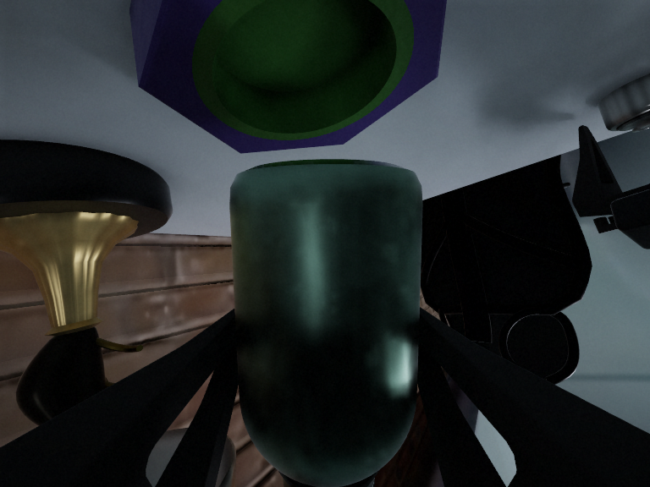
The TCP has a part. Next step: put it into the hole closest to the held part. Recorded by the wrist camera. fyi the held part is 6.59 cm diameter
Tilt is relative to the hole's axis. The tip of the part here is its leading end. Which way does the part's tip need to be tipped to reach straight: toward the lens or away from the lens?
Away from the lens, by 15°.
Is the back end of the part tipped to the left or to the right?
left
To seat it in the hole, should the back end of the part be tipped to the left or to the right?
right
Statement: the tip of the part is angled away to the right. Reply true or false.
true
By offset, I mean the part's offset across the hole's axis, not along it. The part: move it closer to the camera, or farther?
Farther
